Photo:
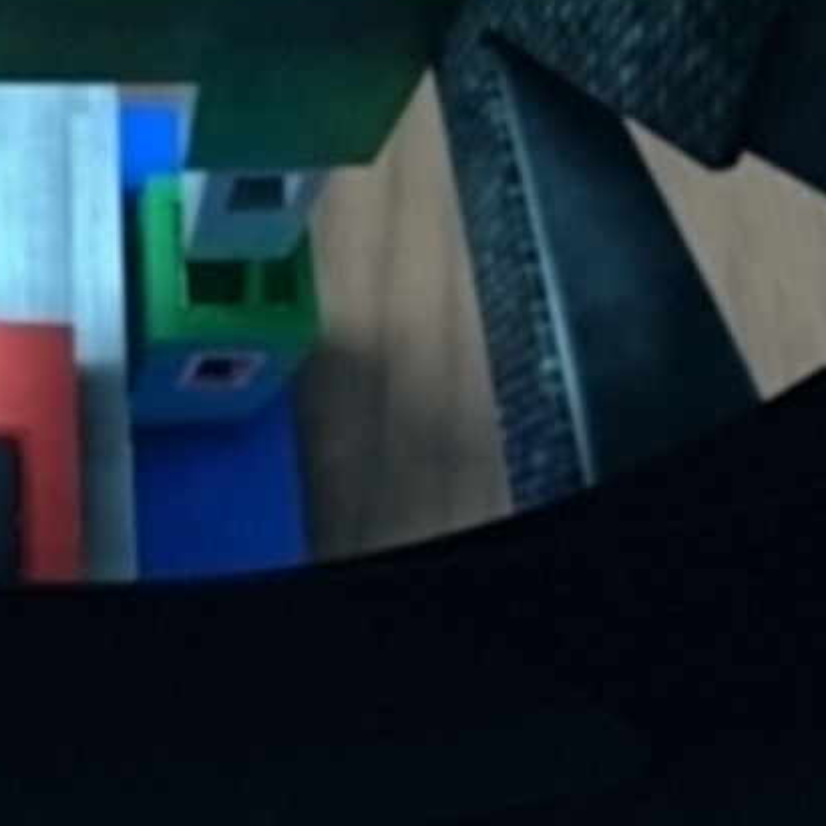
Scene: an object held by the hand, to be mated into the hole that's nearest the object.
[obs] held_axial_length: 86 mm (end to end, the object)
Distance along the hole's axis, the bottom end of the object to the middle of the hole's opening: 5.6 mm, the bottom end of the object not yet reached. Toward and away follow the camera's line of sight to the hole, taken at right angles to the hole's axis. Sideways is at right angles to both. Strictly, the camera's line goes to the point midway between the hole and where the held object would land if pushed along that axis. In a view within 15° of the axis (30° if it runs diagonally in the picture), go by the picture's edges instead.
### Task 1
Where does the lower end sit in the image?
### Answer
[229, 223]
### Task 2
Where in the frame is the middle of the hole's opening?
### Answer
[234, 255]
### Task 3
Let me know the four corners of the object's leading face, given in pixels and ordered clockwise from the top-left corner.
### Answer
[186, 186], [267, 184], [273, 261], [190, 263]
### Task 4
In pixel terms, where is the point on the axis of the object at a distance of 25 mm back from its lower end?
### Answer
[250, 161]
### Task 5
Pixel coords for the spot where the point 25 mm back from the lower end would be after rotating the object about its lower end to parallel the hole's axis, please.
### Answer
[270, 141]
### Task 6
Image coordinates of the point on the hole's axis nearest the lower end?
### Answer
[242, 240]
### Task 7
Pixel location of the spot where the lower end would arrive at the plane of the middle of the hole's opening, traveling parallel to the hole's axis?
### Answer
[222, 238]
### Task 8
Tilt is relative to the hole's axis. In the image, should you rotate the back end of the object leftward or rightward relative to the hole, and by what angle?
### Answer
Rightward, 2°
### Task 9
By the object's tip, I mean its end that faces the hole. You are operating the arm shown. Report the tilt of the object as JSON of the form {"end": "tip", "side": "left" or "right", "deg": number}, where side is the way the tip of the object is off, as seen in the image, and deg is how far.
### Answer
{"end": "tip", "side": "right", "deg": 2}
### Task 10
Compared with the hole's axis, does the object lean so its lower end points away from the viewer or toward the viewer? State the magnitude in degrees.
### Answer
8° away
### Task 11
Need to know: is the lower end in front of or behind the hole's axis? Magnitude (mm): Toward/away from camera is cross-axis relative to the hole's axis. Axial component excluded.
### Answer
1.5 mm behind
